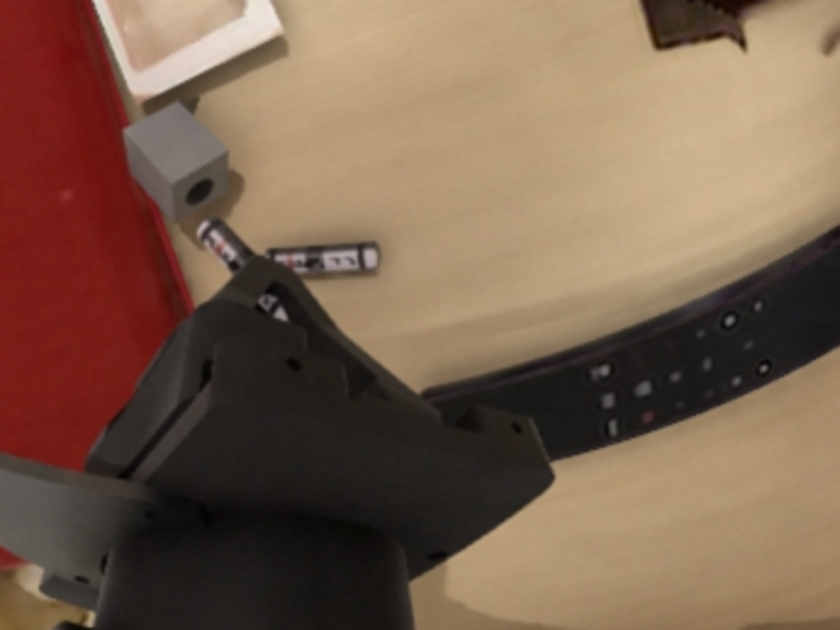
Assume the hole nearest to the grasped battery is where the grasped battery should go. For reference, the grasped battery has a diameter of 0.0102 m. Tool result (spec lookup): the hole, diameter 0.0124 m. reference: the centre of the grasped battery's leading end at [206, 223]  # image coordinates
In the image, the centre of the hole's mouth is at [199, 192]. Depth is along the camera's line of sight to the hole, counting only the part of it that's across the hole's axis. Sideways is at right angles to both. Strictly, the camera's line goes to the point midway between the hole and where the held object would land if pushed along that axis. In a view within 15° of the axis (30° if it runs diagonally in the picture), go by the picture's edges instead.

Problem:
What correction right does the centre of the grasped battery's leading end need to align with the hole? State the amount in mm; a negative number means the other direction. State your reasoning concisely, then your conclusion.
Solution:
Leading end at [206, 223], hole at [199, 192]
Gap along the axis ≈ 12.2 mm
Pushed straight in, it lands at [184, 200]
Its miss has a component of 16.8 px left
Scale that way ≈ 2.82 px/mm
Offset = 16.8 / 2.82 = 6.0 mm
So: 6.0

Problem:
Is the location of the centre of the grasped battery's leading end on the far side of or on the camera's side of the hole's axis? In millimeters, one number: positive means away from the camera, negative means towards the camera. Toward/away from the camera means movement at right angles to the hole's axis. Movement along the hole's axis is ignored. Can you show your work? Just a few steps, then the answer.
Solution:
Leading end at [206, 223], hole at [199, 192]
Gap along the axis ≈ 12.2 mm
Pushed straight in, it lands at [184, 200]
Its miss has a component of 3.6 px towards the camera
Scale that way ≈ 1.38 px/mm
Offset = 3.6 / 1.38 = 2.6 mm
So: -2.6

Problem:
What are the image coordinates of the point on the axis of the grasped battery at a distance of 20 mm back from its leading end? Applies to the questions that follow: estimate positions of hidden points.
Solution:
[243, 263]

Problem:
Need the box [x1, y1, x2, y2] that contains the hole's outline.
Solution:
[185, 178, 213, 205]

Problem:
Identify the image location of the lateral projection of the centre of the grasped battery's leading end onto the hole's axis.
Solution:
[221, 214]

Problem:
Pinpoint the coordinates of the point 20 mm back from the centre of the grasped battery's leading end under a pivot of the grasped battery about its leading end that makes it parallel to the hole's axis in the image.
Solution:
[243, 263]

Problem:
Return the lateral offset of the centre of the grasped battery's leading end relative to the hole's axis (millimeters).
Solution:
6.5 mm
